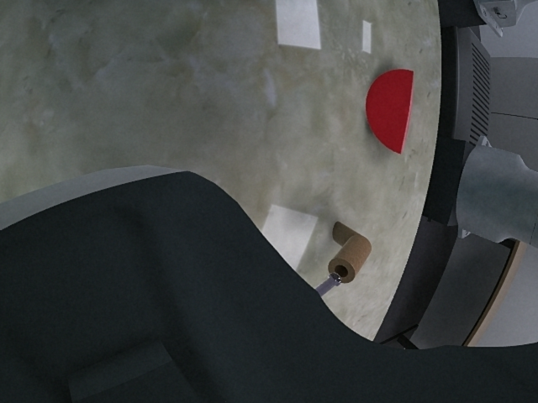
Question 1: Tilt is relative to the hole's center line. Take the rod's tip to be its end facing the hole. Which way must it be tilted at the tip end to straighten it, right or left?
left
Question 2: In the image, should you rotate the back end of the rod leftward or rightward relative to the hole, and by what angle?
Rightward, 9.9°
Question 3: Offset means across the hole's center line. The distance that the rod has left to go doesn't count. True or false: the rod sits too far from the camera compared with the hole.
False
